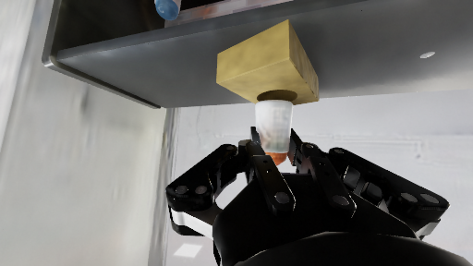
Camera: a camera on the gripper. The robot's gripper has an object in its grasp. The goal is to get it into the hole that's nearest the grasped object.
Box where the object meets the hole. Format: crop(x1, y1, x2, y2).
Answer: crop(220, 60, 320, 160)
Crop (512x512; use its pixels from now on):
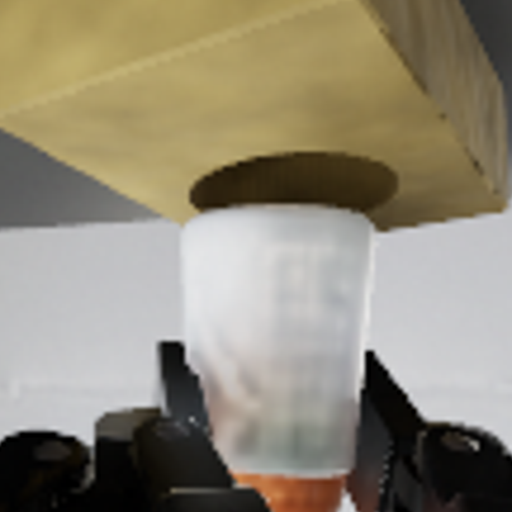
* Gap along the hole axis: 2.8 mm
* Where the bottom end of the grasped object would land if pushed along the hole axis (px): [277, 205]

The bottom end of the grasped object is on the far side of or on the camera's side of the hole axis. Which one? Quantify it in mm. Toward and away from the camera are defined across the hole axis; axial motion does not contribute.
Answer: Hard to tell from this view: probably between 1.0 mm to the far side and 11.0 mm to the far side. A closer look or another angle would help.

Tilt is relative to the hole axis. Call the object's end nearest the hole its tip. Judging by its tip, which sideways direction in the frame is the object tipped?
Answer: Right

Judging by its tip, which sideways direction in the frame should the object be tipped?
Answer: Left
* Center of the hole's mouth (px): [291, 193]
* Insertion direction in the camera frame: [0.03, -0.99, 0.15]
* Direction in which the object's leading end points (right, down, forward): [0.04, -1.00, 0.00]

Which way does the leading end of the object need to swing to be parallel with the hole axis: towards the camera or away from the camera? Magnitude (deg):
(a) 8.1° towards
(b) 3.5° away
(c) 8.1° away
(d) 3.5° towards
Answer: c

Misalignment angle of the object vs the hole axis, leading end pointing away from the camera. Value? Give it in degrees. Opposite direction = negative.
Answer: -8.1
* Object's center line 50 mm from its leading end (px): [267, 487]
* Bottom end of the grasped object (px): [277, 220]
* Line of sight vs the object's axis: 79.3°
